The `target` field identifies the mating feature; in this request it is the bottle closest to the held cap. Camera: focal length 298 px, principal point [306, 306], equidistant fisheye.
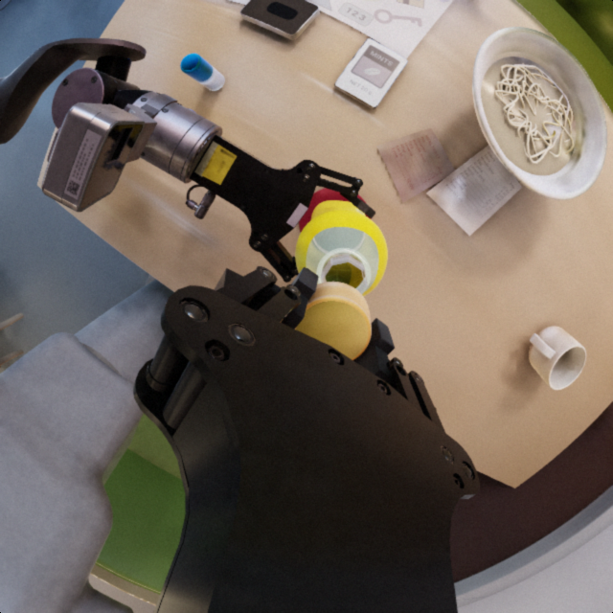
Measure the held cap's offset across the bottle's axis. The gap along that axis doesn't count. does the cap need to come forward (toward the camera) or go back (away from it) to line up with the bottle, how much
forward, 2.2 mm

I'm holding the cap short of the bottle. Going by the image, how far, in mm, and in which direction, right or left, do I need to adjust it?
6.4 mm, right

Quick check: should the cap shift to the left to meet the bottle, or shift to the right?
It should shift to the right.

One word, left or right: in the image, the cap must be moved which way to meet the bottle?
right
